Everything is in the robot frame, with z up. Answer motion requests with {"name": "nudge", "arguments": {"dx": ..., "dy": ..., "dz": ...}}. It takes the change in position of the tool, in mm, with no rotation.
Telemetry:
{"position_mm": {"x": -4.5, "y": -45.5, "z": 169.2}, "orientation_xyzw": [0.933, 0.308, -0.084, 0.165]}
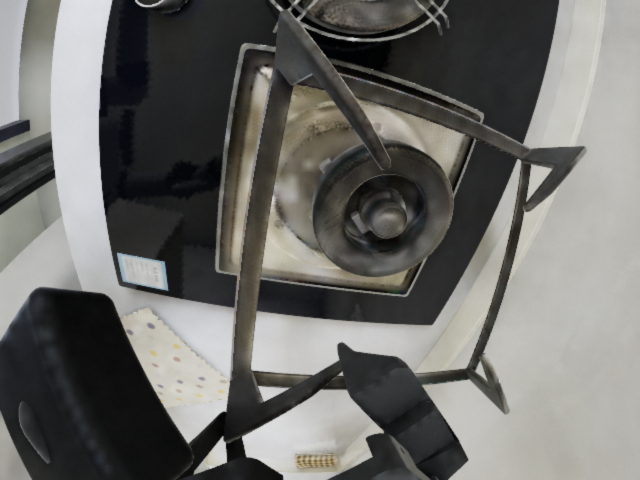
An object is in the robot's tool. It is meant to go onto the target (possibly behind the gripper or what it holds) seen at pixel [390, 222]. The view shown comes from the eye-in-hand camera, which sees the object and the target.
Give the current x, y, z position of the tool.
{"x": -4.5, "y": -45.5, "z": 169.2}

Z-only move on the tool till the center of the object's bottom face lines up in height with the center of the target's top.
{"name": "nudge", "arguments": {"dx": 0.0, "dy": 0.0, "dz": -45.9}}
